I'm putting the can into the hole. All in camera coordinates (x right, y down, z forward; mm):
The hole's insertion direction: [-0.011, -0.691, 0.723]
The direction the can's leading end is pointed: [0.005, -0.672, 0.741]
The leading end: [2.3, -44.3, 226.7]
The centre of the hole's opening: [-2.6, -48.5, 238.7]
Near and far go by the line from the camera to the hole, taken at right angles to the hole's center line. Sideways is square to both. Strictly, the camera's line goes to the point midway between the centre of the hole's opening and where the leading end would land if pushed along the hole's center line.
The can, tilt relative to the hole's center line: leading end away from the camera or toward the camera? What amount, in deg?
2° away
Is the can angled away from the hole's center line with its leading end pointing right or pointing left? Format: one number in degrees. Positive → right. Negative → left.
1
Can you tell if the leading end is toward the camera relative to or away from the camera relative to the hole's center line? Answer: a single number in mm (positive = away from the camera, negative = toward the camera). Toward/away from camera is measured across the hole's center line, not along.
-5.2
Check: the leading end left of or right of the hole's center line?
Right
